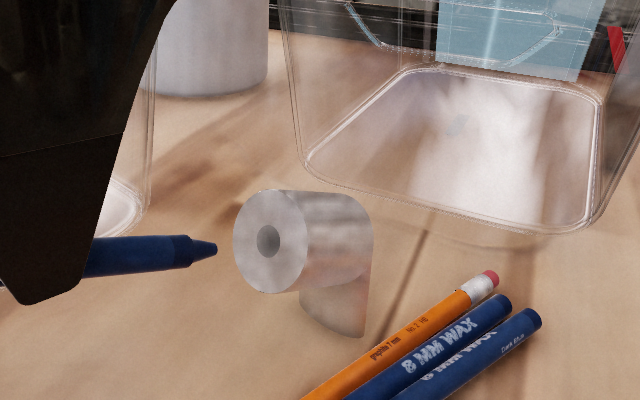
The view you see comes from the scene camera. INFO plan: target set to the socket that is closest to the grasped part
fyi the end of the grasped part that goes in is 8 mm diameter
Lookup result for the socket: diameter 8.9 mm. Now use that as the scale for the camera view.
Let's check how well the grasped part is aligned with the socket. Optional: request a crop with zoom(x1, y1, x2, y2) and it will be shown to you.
zoom(100, 170, 300, 370)
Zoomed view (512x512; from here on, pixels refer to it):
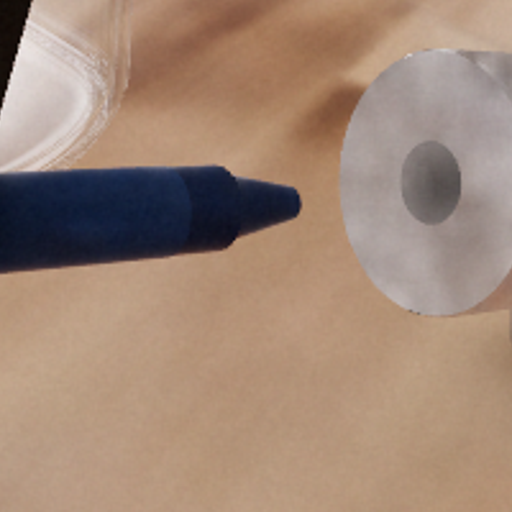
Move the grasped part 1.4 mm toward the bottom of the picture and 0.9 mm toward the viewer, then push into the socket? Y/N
No. That move goes the wrong way. Shift the grasped part 1.4 mm toward the top of the picture and 0.9 mm toward the viewer. Then guide it straight in.
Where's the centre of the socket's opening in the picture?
(430, 182)
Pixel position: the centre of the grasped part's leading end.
(293, 202)
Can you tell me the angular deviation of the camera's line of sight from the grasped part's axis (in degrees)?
50°
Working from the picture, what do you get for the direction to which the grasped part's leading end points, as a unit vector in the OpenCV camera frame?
[0.63, 0.01, 0.78]
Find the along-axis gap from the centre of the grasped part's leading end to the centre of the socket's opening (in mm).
18.4 mm
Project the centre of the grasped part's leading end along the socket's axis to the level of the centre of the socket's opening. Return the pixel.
(424, 196)
